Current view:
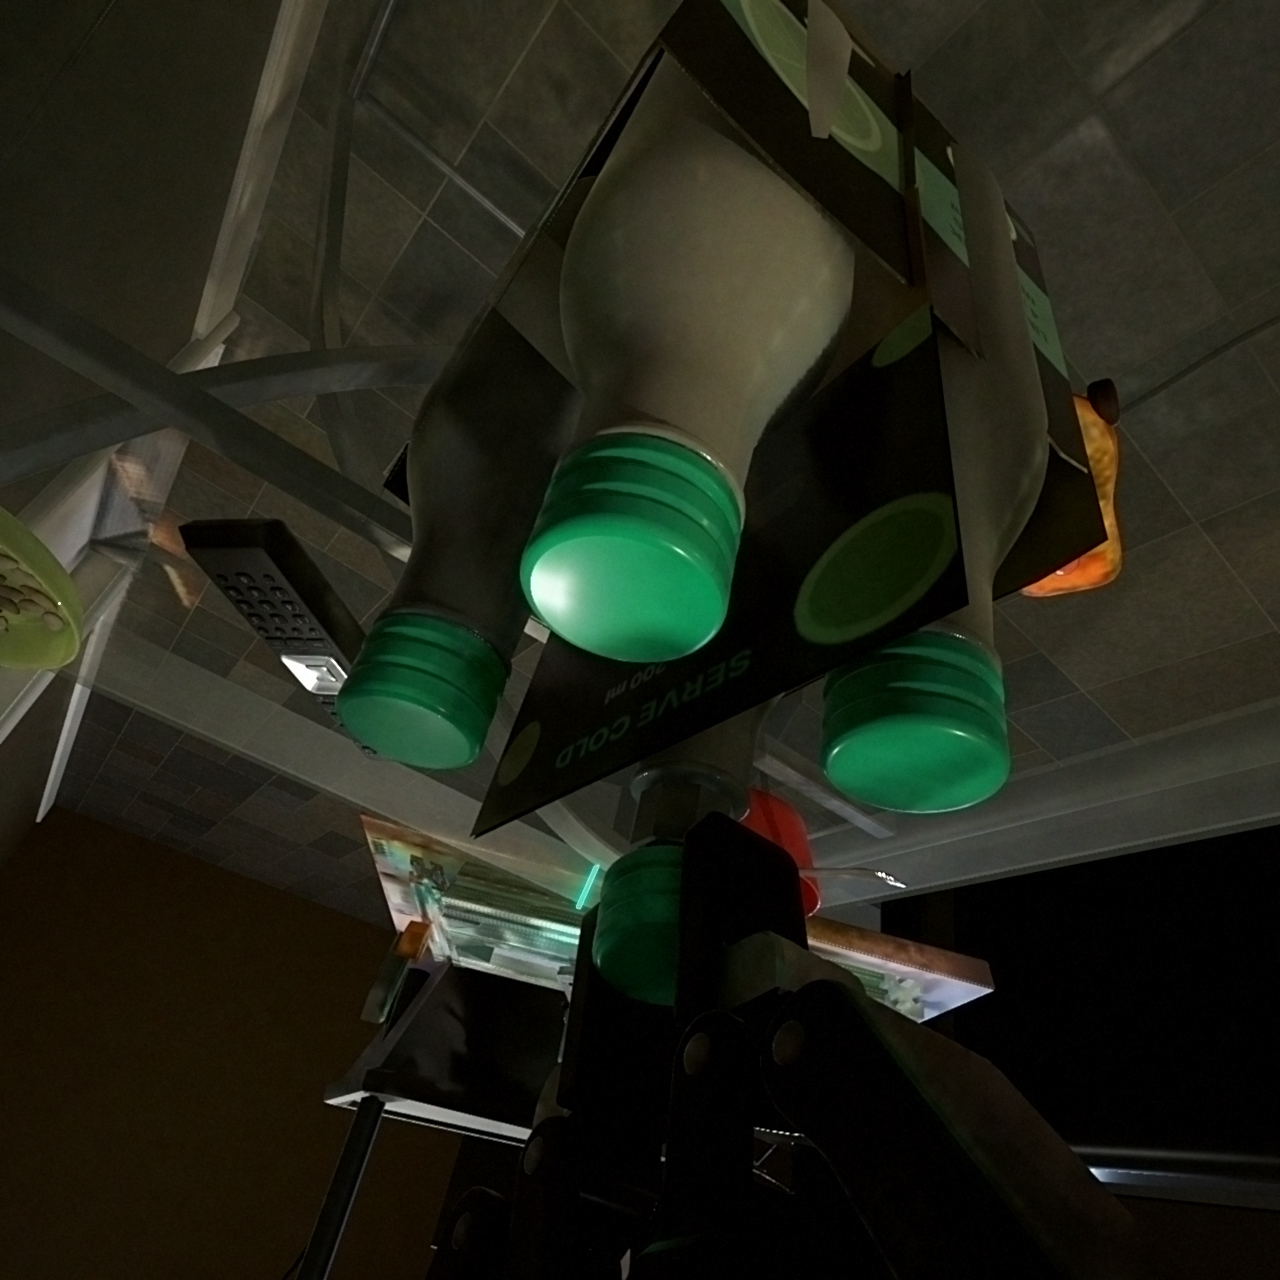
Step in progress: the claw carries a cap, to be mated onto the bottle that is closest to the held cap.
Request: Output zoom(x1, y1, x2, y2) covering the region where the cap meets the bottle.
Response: zoom(480, 640, 820, 980)
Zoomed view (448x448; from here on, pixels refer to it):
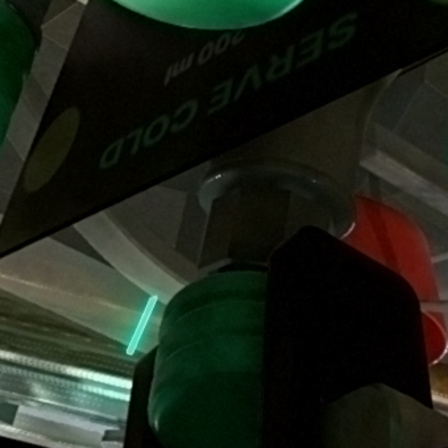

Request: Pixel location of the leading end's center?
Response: (252, 329)

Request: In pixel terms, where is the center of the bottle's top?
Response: (261, 288)

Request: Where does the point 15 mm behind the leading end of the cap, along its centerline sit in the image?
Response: (245, 429)

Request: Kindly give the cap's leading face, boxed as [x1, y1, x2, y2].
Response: [161, 269, 344, 384]

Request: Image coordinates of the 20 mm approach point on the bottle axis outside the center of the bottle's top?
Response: (237, 422)

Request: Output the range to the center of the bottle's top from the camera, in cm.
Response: 16.2 cm

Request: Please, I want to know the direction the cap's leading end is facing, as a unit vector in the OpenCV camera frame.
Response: [0.09, -0.58, 0.81]

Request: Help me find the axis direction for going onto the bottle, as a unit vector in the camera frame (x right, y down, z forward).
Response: [0.19, -0.77, 0.60]

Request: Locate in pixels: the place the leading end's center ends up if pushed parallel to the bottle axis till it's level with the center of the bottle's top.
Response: (264, 262)

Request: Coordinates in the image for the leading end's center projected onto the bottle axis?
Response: (249, 352)

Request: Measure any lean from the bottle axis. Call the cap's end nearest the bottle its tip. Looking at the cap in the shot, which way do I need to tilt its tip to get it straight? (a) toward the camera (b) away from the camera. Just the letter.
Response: a

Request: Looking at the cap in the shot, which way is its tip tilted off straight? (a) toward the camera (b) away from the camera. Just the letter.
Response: b

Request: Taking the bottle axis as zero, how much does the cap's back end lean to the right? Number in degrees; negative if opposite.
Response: +5

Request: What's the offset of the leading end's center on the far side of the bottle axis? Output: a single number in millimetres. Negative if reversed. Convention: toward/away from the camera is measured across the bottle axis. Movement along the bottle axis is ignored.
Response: -9.4

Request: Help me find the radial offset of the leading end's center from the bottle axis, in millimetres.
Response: 9.4 mm
